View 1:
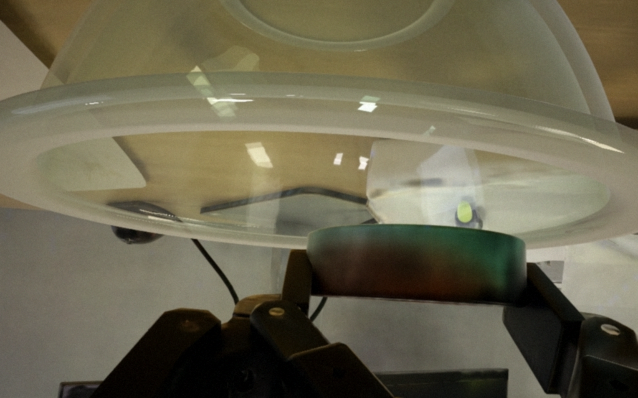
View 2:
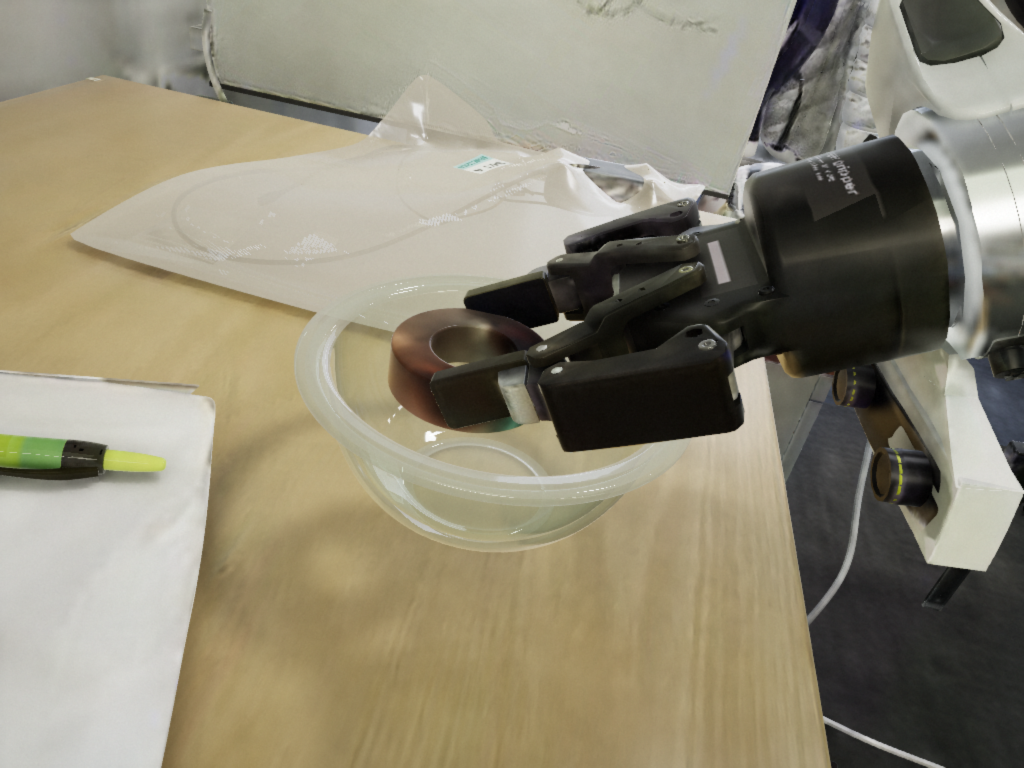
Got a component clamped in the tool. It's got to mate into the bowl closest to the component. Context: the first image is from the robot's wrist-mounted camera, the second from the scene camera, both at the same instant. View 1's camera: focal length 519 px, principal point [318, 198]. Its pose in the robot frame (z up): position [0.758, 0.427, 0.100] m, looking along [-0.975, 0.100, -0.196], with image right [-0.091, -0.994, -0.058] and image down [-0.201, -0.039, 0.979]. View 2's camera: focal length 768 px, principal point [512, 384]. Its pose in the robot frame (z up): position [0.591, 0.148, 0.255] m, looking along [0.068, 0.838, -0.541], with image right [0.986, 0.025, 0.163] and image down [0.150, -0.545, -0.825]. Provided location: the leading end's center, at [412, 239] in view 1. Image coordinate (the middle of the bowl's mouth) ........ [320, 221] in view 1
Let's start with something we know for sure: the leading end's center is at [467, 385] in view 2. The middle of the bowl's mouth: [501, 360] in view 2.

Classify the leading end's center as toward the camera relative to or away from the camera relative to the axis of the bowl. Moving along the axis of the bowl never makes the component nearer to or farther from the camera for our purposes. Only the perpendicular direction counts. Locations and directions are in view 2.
toward

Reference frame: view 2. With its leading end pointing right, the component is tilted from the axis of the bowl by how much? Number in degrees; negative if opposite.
0
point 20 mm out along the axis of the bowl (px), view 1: [316, 290]
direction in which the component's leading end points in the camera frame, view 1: [0.06, -0.98, 0.20]
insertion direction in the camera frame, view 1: [0.06, -0.98, 0.20]
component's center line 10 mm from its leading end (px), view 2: [470, 365]
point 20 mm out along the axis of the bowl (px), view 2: [508, 321]
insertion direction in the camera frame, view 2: [-0.16, 0.82, 0.54]
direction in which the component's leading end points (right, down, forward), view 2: [-0.16, 0.83, 0.54]
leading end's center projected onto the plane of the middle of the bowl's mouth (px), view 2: [466, 390]
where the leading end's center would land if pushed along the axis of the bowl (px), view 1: [412, 232]
